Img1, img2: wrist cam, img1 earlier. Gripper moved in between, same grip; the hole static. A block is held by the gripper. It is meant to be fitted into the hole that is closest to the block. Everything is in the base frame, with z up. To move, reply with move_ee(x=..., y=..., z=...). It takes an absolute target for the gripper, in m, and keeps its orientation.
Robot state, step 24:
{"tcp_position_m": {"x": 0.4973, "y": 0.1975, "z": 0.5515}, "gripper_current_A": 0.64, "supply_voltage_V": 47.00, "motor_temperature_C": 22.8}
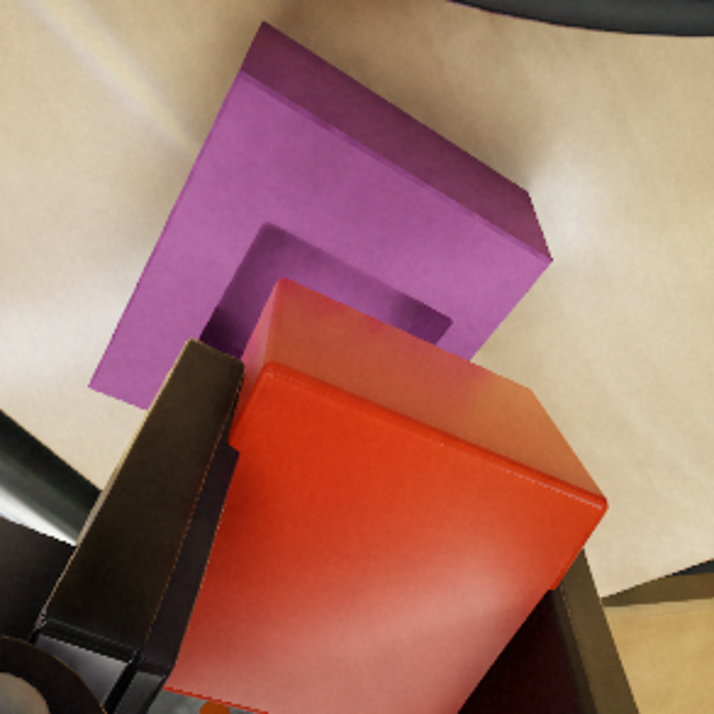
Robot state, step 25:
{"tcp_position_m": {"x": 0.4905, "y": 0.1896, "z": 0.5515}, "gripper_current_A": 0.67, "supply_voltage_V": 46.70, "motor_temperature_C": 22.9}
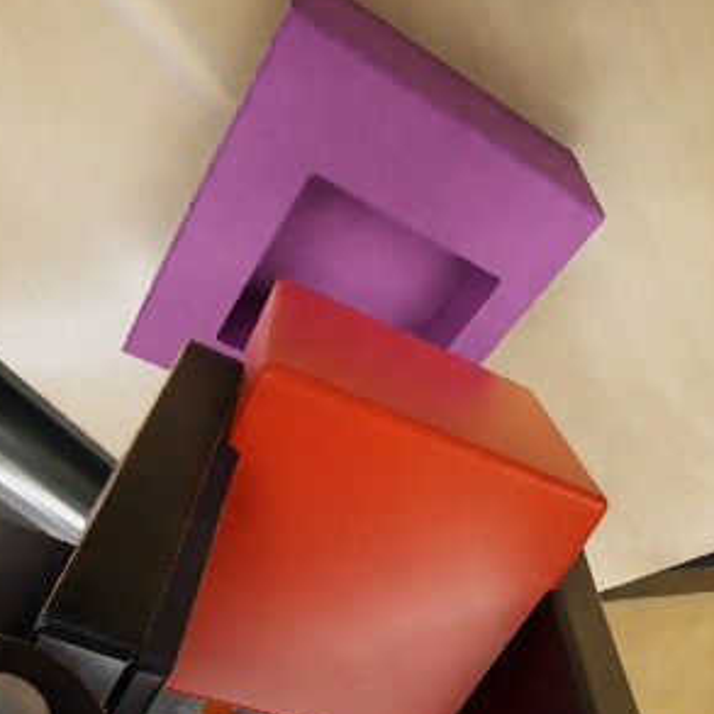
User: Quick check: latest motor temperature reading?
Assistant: 22.9 C

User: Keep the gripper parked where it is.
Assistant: move_ee(x=0.4905, y=0.1896, z=0.5515)

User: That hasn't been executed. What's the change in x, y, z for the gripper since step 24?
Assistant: {"x": -0.0068, "y": -0.0079, "z": 0.0000}

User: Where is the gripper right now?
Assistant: {"x": 0.4905, "y": 0.1896, "z": 0.5515}
